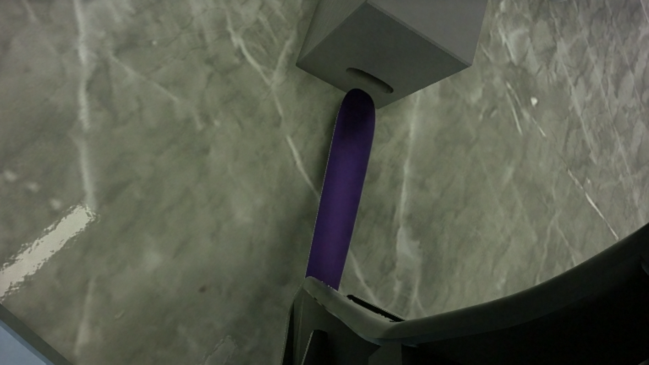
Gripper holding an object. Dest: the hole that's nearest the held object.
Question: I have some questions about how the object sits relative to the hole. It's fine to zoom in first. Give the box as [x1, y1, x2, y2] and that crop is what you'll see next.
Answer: [280, 50, 470, 240]
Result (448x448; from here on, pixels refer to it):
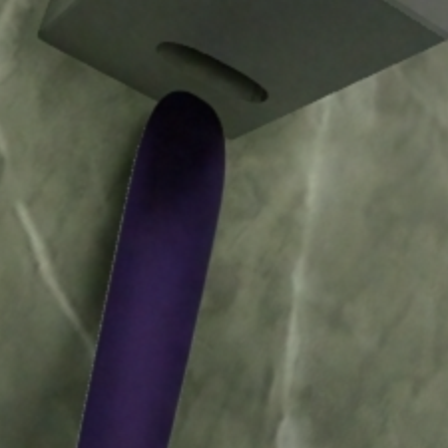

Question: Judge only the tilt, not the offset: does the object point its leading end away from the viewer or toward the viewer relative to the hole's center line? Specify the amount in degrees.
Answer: Away, 12°

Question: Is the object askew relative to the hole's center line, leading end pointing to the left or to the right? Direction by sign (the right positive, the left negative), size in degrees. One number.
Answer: -4

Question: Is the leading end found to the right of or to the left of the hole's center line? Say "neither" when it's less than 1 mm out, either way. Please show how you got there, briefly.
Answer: Leading end at [195, 99], hole at [213, 73]
Gap along the axis ≈ 4.6 mm
Pushed straight in, it lands at [202, 77]
Its miss has a component of 9.4 px to the left
Scale that way ≈ 5.65 px/mm
Offset = 9.4 / 5.65 = 1.7 mm
=> Left

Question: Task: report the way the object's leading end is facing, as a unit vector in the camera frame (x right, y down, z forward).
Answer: [0.21, -0.87, 0.45]

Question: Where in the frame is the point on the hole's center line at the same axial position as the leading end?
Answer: [206, 95]
